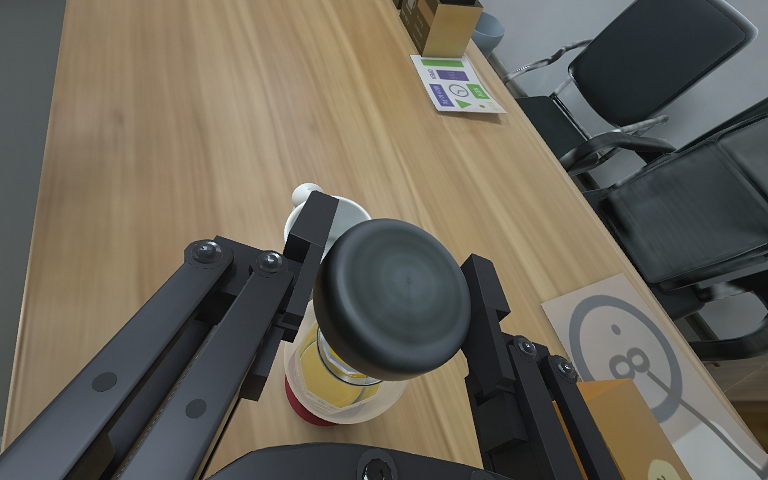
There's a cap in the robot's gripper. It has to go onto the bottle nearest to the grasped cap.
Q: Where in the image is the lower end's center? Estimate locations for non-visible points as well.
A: (386, 300)
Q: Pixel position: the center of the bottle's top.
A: (364, 327)
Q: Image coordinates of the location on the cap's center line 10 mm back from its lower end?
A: (403, 286)
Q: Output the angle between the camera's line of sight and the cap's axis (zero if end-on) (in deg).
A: 34°
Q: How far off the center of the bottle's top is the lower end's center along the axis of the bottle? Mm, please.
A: Unclear from nearly end-on: roughly 41 to 56 mm. A look from the side would help.
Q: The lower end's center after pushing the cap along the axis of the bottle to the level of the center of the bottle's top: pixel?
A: (361, 333)
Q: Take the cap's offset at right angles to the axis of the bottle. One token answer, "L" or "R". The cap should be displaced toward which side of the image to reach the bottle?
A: R
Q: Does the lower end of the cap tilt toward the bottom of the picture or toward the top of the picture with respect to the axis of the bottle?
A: down
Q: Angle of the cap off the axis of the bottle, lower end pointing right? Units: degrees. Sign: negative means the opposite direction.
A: -13
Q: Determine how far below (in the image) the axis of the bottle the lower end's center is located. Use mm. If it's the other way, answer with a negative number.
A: 3
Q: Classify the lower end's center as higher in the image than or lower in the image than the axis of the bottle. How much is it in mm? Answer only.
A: lower, 3 mm
